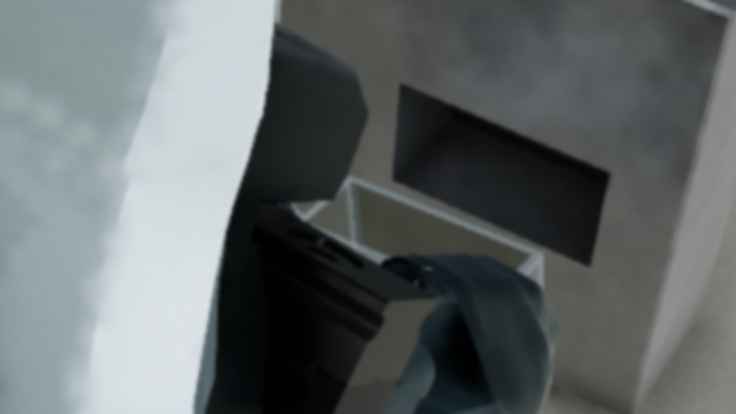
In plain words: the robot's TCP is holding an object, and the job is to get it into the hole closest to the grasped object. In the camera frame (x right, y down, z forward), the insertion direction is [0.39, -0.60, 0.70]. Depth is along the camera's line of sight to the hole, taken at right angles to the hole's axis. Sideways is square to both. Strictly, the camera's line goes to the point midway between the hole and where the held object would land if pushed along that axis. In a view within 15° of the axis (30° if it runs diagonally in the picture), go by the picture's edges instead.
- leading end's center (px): [446, 258]
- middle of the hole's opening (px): [496, 176]
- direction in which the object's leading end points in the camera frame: [0.47, -0.58, 0.66]
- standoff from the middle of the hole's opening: 13.2 mm
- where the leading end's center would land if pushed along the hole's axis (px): [494, 203]
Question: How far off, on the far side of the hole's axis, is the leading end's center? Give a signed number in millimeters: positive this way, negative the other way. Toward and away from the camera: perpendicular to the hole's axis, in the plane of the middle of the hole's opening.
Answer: 4.0
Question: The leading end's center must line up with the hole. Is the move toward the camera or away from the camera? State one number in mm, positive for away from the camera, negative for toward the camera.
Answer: -4.0
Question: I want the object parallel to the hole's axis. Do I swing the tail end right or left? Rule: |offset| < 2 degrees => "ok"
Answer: right
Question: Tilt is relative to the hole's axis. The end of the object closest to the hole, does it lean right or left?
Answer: It leans right.
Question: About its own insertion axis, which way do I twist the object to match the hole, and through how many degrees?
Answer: Clockwise, through 7 degrees.
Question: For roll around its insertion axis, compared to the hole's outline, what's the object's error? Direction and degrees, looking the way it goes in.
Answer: Counterclockwise 7°
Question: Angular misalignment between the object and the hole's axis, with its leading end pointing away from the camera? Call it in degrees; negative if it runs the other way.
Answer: -4
